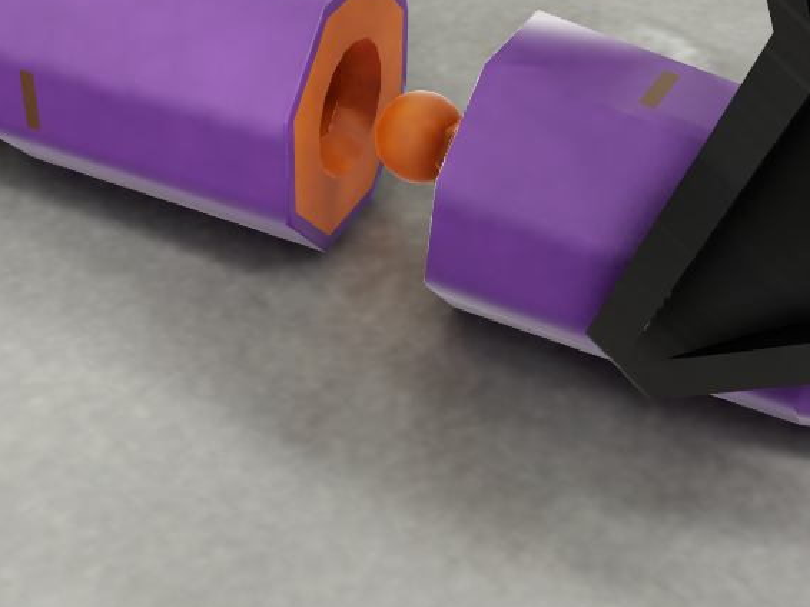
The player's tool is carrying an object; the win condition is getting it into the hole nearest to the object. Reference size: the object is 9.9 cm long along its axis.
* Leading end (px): (380, 123)
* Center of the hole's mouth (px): (350, 107)
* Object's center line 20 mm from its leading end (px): (531, 176)
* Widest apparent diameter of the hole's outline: 136 px
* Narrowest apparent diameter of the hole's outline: 50 px
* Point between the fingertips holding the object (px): (679, 295)
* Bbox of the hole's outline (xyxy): [320, 40, 378, 173]
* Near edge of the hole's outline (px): (325, 100)
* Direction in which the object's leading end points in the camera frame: [-0.88, -0.36, 0.30]
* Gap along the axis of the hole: 4.9 mm
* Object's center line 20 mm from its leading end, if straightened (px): (535, 164)
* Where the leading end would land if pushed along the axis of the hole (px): (344, 113)
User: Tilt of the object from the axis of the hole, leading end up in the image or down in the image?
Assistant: Up
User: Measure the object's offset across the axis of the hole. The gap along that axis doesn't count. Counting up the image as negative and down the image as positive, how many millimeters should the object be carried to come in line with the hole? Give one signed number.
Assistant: -0.9 mm
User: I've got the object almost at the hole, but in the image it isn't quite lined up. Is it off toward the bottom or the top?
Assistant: bottom
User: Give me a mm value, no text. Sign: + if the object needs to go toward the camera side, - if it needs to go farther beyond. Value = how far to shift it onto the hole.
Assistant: -1.5
